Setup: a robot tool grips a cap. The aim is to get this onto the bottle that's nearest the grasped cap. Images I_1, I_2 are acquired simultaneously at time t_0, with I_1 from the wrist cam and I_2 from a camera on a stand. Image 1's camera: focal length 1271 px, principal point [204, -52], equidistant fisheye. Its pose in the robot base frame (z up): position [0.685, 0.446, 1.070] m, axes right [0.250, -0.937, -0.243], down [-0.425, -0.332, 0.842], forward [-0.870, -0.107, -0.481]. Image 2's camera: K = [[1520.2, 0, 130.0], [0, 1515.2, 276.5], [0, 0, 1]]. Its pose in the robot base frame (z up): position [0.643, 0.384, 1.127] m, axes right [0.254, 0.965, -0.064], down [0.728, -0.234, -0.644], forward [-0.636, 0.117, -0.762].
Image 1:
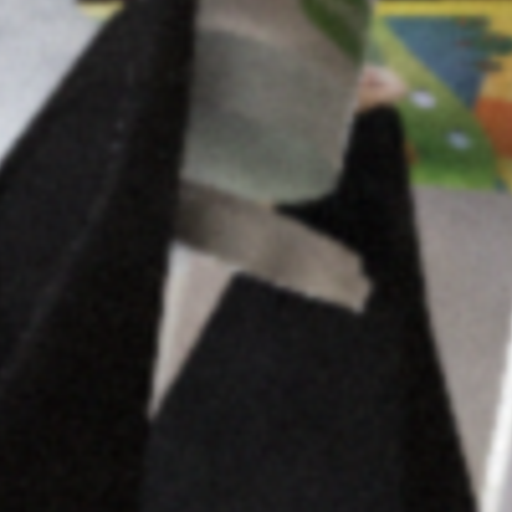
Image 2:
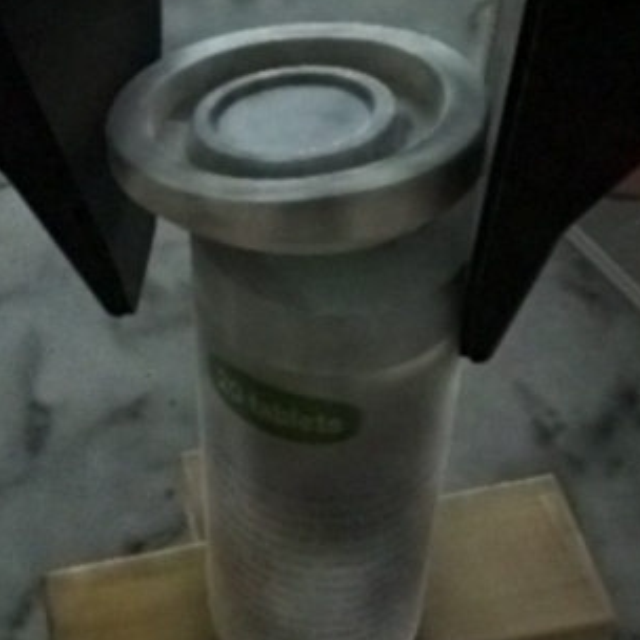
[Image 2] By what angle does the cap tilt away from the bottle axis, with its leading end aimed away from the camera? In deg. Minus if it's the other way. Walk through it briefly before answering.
If it were straight, the cap would be seen about 44° from end-on
It's seen about 57° from end-on
Its back end leans 57 - 44 = 13° further from the camera, so its leading end points nearer to the camera
Final answer: -13
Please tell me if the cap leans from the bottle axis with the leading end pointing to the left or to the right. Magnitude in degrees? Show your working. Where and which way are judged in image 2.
Leading end at [296, 164]
10 mm back along its center line: [297, 70]
If it were straight, that would be at [298, 84]
The difference has a component of 1.9 px to the left
At about 11.4 px/mm, that's 1.9 / 11.4 = 0.2 mm
Its back end leans asin(0.2 / 10) = 1° that way, so its leading end points to the right
Final answer: Right, 1°
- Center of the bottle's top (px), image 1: [217, 156]
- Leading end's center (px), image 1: [234, 209]
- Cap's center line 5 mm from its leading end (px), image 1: [219, 249]
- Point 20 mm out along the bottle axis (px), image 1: [173, 322]
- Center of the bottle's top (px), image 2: [335, 200]
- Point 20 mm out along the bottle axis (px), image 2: [344, 40]
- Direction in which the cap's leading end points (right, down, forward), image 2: [0.06, 0.80, 0.60]
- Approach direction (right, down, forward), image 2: [0.06, 0.64, 0.76]
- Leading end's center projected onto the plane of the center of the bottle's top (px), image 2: [295, 201]
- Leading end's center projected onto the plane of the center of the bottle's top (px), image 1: [244, 168]
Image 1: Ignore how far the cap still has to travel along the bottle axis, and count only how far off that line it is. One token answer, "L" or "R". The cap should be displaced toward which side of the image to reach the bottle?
L
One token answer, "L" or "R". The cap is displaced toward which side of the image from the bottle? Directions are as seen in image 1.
R
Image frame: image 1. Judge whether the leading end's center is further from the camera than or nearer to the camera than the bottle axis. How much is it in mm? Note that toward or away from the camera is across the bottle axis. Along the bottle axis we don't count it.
Further, 1.7 mm
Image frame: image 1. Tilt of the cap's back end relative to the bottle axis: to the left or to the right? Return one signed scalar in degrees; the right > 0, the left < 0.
-6
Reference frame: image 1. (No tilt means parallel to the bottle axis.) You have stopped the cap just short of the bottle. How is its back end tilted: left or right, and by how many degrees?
Left, 6°
